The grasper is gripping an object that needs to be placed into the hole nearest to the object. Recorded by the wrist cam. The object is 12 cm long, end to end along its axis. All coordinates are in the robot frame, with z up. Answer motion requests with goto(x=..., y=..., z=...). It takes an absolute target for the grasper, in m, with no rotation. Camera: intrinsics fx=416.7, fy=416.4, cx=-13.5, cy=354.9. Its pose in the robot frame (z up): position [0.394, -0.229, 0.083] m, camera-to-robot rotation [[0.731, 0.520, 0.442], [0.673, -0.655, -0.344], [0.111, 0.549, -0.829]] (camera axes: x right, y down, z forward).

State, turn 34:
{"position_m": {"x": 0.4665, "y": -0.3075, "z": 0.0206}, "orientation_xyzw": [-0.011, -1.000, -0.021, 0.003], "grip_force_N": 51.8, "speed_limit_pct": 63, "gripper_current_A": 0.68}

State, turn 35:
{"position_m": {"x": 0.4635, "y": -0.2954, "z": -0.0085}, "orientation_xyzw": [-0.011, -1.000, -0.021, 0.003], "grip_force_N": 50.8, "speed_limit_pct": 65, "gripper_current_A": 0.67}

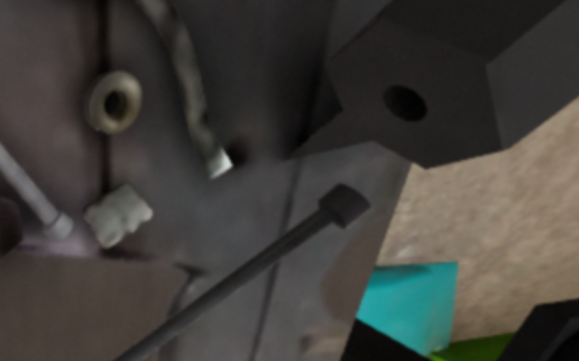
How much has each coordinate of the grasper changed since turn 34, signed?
{"x": -0.0030, "y": 0.0121, "z": -0.0291}
